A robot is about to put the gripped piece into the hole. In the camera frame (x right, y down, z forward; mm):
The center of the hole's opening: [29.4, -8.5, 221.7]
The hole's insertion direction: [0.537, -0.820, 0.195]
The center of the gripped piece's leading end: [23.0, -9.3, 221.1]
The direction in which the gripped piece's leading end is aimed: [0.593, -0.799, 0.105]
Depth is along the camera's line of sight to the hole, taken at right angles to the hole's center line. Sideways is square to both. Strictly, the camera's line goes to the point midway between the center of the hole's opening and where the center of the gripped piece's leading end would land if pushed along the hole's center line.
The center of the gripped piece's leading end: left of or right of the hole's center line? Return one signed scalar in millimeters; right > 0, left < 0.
-5.8

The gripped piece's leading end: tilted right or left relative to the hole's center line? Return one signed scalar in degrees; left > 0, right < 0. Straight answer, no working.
-4

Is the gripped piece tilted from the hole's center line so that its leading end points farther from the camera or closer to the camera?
closer
